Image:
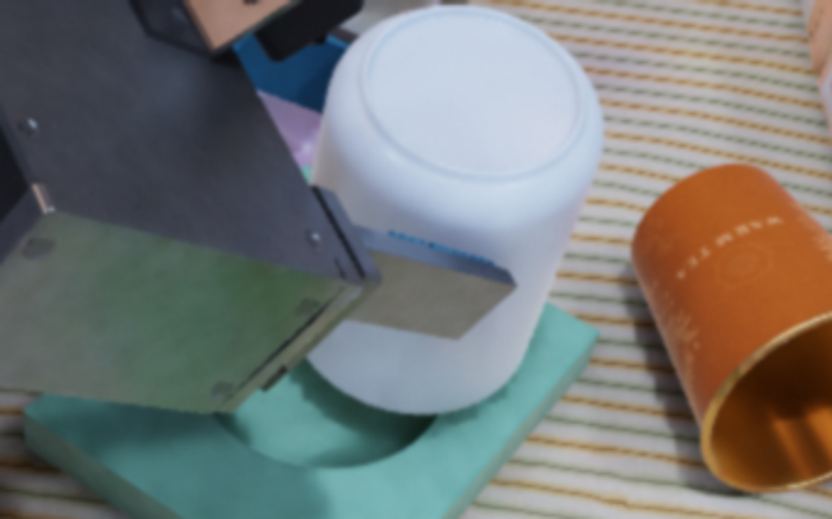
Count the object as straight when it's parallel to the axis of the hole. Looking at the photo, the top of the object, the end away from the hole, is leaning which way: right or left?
right
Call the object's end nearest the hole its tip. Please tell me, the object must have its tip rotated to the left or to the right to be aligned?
To the right.
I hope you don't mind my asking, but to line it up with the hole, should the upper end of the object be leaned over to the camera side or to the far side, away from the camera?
Far side
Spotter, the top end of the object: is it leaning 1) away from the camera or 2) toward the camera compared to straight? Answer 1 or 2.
2
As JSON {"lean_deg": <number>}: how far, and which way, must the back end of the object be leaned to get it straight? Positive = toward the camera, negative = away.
{"lean_deg": -7}
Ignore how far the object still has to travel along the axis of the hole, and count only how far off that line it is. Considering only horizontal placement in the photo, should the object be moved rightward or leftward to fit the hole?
It should be moved leftward.
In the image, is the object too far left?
No
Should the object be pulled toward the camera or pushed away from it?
pulled
